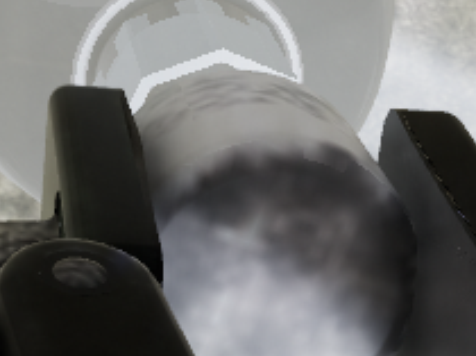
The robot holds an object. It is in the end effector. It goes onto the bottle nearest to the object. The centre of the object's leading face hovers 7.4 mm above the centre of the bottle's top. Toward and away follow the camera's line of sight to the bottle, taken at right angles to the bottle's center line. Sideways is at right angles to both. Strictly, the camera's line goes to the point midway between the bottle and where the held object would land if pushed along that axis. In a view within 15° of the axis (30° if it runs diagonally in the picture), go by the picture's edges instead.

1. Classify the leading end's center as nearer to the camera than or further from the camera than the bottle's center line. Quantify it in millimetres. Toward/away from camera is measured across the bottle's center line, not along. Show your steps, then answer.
Leading end at (234, 202), bottle at (214, 151)
Gap along the axis ≈ 7.4 mm
Pushed straight on, it lands at (223, 173)
Its miss has a component of 23.7 px further from the camera
Scale that way ≈ 8.6 px/mm
Offset = 23.7 / 8.6 = 2.8 mm
So: 2.8 mm further

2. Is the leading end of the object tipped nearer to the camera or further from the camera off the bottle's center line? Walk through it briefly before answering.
Leading end at (234, 202)
20 mm back along its center line: (267, 281)
If it were straight, that would be at (268, 290)
The difference has a component of 9.3 px nearer to the camera
At about 9.83 px/mm, that's 9.3 / 9.83 = 0.9 mm
Its tail end leans asin(0.9 / 20) = 3° that way, so its leading end points further from the camera
So: Further
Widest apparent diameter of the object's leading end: 277 px
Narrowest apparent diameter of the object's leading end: 257 px
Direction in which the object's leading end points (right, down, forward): [0.01, -0.22, 0.97]
